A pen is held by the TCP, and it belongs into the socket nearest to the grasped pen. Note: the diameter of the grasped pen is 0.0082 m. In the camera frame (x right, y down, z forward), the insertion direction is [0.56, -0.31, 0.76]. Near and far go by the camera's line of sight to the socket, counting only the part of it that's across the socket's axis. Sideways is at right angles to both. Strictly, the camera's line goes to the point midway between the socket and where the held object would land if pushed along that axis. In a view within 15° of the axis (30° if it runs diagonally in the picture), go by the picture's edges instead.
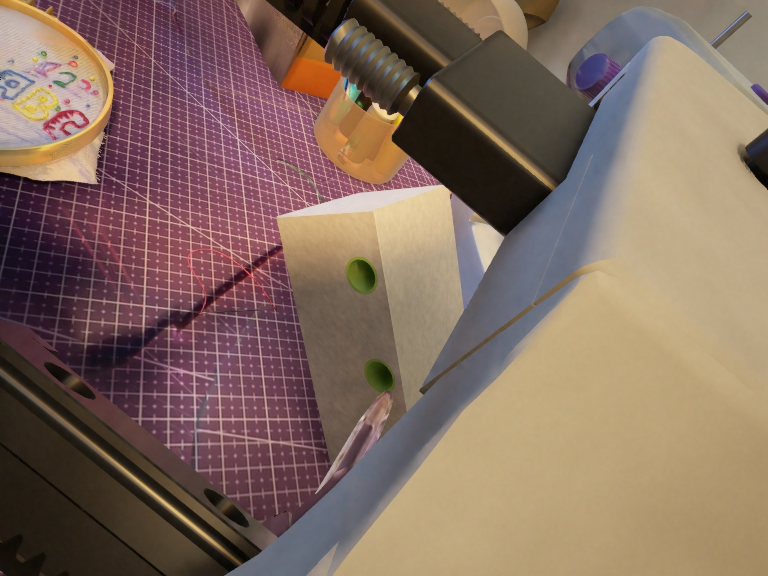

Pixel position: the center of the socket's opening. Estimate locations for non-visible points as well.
(379,376)
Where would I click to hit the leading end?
(389,392)
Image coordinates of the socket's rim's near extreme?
(388,368)
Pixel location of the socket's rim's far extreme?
(371,383)
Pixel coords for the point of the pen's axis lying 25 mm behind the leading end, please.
(360,444)
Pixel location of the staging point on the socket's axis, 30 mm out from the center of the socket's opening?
(325,418)
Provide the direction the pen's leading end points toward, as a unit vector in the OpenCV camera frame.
[0.37, -0.48, 0.79]
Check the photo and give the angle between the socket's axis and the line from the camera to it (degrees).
46 degrees
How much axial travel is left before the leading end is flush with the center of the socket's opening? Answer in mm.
3.2 mm
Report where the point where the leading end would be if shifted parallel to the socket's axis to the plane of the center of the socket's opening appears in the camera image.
(394,388)
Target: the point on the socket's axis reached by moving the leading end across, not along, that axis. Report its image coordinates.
(374,380)
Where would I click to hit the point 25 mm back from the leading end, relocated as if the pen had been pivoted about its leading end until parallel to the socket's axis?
(345,430)
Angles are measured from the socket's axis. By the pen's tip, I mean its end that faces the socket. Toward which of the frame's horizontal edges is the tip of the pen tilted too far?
Toward the top edge
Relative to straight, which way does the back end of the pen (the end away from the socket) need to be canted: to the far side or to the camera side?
Far side
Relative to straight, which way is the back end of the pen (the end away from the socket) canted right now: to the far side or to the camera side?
Camera side
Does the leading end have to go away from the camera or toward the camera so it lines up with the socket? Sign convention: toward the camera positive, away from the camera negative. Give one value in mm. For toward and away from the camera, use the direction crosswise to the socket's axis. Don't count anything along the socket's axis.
-2.2
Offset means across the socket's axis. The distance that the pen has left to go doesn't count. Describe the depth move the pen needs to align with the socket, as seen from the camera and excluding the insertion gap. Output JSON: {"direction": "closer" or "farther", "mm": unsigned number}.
{"direction": "farther", "mm": 2.2}
